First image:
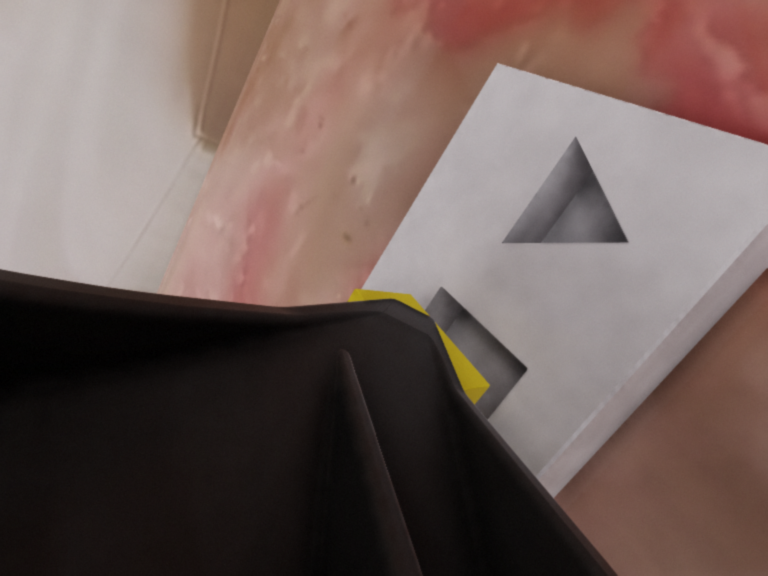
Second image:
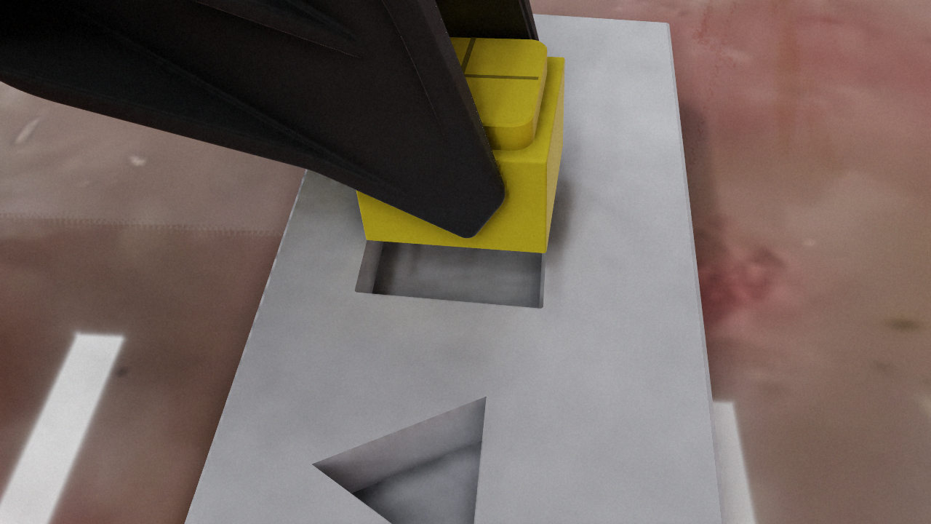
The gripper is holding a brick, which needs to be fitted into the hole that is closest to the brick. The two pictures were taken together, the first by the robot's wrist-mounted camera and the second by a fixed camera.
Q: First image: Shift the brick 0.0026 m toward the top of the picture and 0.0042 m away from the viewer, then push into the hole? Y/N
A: No. That move goes the wrong way. Swing the brick's back end 7.0 degrees toward the top of the picture, pivoting on its leading end. Twist it 4.2 degrees anticlockwise, as seen from its back end. Shift the brick 0.0026 m toward the top of the picture and 0.0042 m toward the viewer. Then guide it straight in.
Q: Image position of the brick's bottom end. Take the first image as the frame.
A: [413, 381]
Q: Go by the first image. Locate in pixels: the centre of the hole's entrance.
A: [443, 373]
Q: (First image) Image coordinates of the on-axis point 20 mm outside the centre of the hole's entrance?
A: [388, 368]
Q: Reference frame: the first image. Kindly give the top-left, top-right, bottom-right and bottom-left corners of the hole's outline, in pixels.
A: [441, 285], [528, 368], [445, 472], [379, 377]
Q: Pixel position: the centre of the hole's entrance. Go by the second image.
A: [458, 230]
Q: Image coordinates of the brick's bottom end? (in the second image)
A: [469, 189]
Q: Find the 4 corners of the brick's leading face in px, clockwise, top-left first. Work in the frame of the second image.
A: [406, 135], [563, 143], [546, 254], [365, 240]
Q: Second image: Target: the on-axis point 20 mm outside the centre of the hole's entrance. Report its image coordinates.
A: [458, 150]
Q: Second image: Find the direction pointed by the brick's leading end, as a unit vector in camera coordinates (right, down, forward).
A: [0.07, 0.72, 0.69]
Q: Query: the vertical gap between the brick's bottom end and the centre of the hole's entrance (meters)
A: 0.0065 m
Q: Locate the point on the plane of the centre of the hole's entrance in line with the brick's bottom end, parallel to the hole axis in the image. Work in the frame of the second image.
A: [469, 213]
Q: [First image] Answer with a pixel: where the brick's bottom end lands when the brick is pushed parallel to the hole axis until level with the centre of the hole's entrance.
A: [429, 382]
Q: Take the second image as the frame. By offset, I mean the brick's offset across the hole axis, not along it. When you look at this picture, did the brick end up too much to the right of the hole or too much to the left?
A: right
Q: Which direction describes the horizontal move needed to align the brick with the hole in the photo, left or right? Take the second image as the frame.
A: Left
